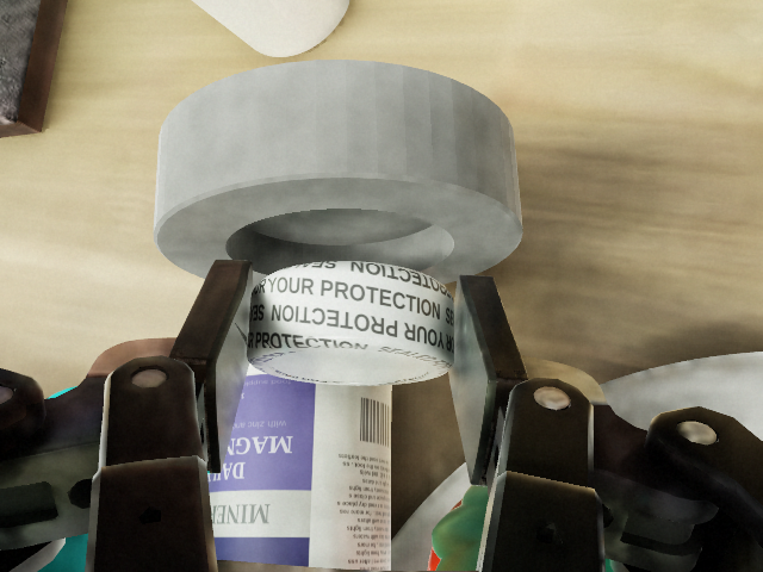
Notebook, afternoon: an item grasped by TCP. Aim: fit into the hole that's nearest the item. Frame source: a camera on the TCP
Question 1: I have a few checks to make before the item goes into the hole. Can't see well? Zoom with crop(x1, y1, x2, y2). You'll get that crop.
crop(140, 20, 560, 440)
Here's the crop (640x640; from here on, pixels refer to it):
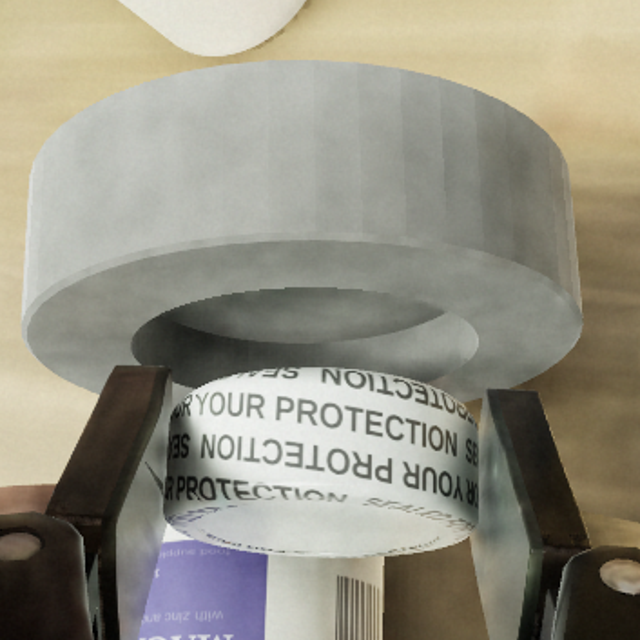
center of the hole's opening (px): [306, 352]
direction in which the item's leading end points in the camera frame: [0.02, -0.95, 0.32]
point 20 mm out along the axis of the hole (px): [308, 501]
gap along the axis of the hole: 8.8 mm
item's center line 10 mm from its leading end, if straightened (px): [326, 490]
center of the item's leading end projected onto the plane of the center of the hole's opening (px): [323, 350]
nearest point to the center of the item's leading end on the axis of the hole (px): [307, 416]

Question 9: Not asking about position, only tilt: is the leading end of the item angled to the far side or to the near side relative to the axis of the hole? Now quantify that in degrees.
3° to the far side

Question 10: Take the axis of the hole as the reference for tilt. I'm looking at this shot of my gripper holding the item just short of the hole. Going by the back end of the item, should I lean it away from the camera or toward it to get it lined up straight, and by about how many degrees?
Away from the camera, 3°

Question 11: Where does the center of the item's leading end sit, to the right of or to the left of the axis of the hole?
right

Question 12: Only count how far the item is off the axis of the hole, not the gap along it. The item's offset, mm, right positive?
2.3 mm

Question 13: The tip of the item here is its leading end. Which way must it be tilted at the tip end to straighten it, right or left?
left

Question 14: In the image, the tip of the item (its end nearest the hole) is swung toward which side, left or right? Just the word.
right
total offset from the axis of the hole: 2.3 mm
